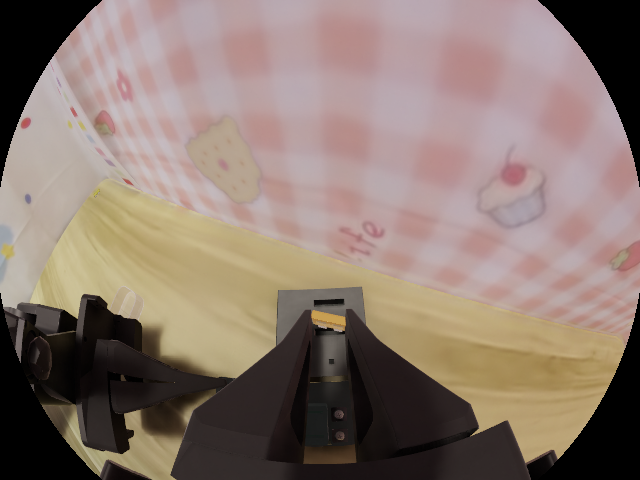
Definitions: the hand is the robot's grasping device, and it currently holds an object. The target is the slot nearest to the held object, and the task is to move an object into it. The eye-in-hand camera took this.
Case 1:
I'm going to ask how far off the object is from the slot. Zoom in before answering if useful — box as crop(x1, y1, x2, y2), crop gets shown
crop(290, 290, 390, 390)
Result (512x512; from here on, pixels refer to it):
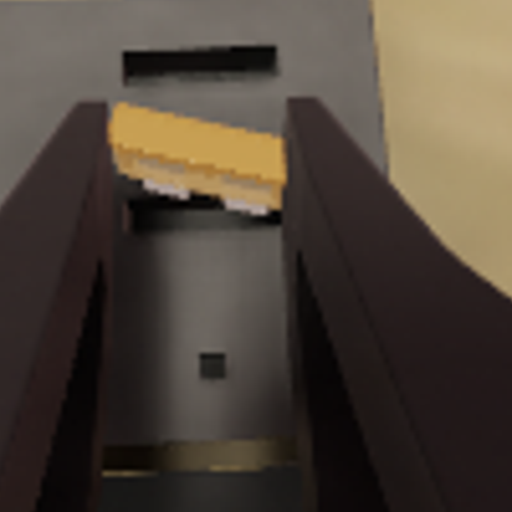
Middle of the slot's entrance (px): (206, 212)
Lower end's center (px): (206, 200)
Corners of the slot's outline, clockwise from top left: (123, 197), (287, 189), (290, 226), (124, 233)
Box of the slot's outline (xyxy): [123, 189, 290, 233]
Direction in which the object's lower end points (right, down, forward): [0.07, 0.66, 0.75]
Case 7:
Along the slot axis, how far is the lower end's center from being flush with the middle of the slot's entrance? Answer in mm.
Unclear when looking along the axis: roughly 0 to 14 mm. A side view would settle it.
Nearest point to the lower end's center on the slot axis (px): (206, 204)
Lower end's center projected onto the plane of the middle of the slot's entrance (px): (206, 208)
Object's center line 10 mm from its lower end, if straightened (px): (205, 183)
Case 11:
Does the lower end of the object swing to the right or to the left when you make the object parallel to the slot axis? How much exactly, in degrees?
Left, 1 degree
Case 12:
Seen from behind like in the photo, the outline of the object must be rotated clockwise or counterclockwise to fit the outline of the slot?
counterclockwise
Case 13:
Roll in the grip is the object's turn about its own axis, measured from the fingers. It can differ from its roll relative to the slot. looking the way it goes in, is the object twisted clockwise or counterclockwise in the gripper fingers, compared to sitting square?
clockwise
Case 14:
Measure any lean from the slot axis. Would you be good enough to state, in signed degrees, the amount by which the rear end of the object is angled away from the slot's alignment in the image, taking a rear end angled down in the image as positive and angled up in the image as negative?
-9°
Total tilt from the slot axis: 9 degrees
